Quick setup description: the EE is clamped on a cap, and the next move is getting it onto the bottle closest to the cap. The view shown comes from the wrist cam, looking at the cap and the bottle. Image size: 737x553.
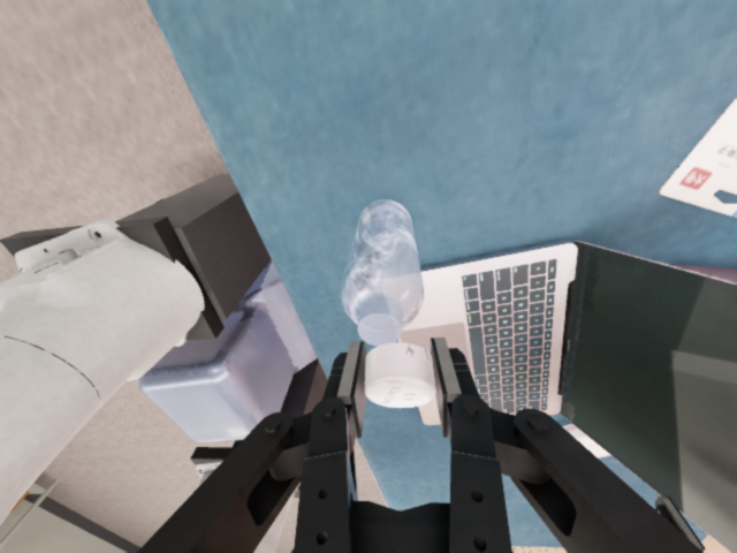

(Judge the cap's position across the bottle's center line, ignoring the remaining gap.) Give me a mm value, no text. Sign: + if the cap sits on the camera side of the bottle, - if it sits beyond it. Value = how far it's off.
5.9
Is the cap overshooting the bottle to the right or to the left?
right
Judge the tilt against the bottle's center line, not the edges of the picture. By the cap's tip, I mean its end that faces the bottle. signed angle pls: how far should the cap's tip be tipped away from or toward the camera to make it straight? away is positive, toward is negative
+13°
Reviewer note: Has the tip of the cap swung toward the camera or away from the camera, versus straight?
The tip has swung 13° toward the camera.
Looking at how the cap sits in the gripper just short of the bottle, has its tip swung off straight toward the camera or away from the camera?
Its tip has swung 13° toward the camera.
